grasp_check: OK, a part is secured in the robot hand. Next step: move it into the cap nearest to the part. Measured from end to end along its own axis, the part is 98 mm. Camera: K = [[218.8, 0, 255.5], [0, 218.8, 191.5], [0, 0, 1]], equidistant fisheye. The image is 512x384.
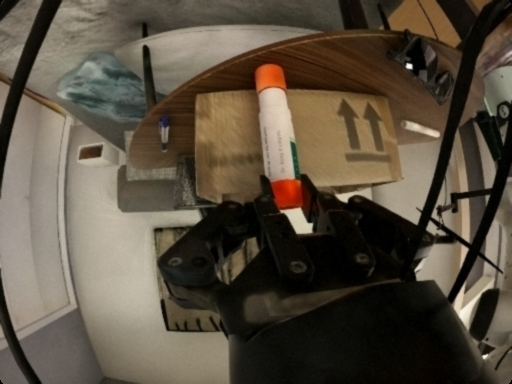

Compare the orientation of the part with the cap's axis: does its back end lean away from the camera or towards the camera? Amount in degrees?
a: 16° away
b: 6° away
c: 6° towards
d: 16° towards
c
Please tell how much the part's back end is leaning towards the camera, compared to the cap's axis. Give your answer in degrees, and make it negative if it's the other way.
6
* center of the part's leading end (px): (272, 95)
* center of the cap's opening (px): (272, 93)
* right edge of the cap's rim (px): (285, 92)
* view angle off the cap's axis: 60°
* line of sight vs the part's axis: 55°
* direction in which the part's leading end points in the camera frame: [-0.09, -0.98, 0.18]
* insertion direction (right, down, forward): [-0.09, -0.99, 0.09]
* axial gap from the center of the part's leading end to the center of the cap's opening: 2 mm
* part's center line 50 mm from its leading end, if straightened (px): (278, 149)
